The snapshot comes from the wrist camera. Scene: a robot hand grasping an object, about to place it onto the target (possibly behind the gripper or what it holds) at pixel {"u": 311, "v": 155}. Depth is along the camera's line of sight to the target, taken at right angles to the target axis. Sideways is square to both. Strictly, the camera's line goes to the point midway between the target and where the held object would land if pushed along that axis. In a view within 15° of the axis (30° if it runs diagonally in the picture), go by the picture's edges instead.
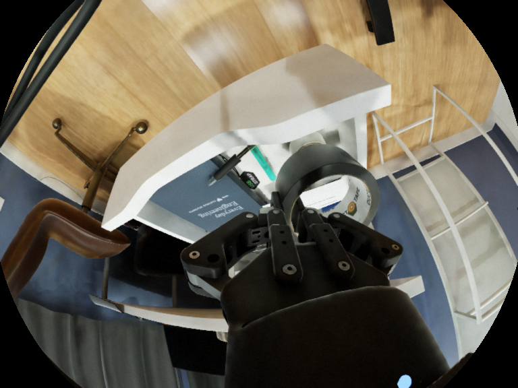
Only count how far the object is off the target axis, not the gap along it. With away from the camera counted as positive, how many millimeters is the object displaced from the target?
-5.3 mm
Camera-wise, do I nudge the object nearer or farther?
farther
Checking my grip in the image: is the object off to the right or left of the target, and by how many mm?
Left, 4.6 mm
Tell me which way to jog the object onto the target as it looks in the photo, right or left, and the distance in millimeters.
Right, 4.6 millimeters
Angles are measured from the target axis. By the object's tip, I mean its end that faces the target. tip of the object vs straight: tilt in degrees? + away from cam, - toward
+24°
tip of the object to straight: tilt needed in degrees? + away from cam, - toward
-24°
